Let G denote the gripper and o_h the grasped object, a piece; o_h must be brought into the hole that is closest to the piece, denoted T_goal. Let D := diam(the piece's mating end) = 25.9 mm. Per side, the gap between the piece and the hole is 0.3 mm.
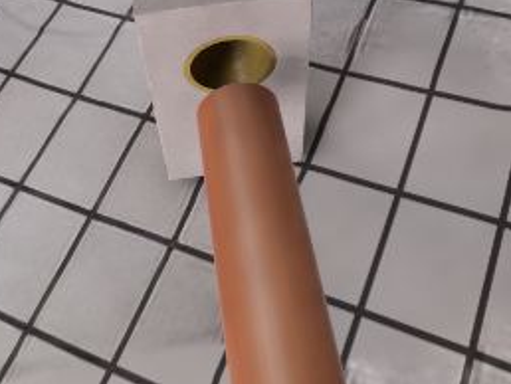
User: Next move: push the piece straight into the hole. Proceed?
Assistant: No. Swing the piece's tail end 8 degrees away from the camera, pivoting on its leading end. Then slide it straight in.
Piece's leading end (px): (237, 109)
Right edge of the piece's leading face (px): (277, 101)
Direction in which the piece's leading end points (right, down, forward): [-0.16, -0.65, 0.74]
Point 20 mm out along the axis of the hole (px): (238, 116)
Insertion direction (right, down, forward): [-0.16, -0.75, 0.65]
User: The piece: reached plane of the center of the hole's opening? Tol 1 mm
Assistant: No
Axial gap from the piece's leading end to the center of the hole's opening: 17.4 mm
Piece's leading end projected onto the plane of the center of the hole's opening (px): (229, 65)
